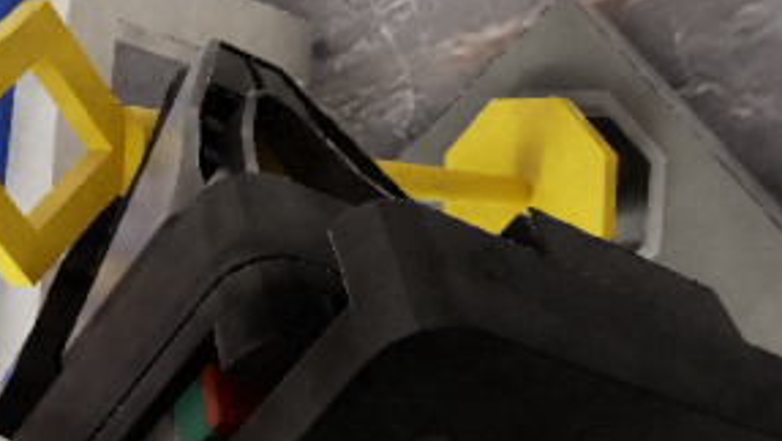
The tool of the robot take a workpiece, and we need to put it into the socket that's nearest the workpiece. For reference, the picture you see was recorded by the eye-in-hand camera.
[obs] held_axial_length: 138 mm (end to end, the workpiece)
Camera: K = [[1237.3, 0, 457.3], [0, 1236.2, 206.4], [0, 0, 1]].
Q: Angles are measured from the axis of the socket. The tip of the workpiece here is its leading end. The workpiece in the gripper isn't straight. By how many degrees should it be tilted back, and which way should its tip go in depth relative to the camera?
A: 7.0°, tip away from the camera

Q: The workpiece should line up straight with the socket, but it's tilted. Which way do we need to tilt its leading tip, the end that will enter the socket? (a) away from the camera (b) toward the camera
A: a

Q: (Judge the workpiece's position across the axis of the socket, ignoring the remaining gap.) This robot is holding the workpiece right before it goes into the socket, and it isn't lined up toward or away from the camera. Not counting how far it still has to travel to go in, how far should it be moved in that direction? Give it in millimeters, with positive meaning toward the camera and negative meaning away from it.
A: +3.1 mm

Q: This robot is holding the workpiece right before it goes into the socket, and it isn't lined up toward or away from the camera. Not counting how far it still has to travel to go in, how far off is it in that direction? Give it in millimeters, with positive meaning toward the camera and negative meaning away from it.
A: -3.1 mm

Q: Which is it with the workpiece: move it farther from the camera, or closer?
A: Move it closer to the camera, 3.1 mm.

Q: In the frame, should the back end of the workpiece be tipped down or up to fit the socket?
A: up

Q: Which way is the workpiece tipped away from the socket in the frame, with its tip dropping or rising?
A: rising
